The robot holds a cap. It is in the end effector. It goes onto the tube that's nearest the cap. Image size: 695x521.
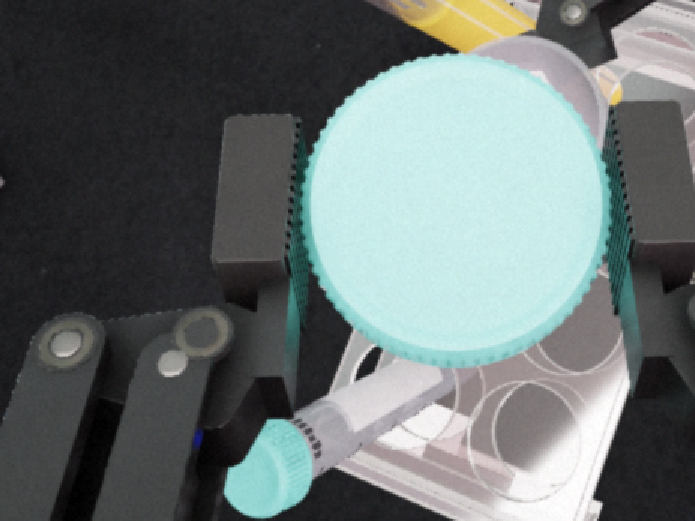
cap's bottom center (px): (456, 217)
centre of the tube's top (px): (515, 122)
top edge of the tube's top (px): (515, 34)
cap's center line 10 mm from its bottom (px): (457, 205)
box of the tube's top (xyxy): [427, 36, 606, 213]
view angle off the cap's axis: 7.1 deg
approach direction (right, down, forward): [0.19, 0.23, 0.95]
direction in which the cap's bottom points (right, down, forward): [-0.05, 0.23, 0.97]
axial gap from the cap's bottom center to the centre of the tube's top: 36.7 mm
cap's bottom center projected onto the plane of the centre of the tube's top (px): (512, 248)
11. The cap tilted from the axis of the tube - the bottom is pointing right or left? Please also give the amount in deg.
left, 13.6 deg
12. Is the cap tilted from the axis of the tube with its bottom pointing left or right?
left
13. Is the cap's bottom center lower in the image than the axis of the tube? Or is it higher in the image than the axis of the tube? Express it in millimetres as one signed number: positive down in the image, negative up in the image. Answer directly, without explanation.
19.2
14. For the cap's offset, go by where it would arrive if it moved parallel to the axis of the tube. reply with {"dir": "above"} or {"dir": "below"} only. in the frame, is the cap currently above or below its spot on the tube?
{"dir": "below"}
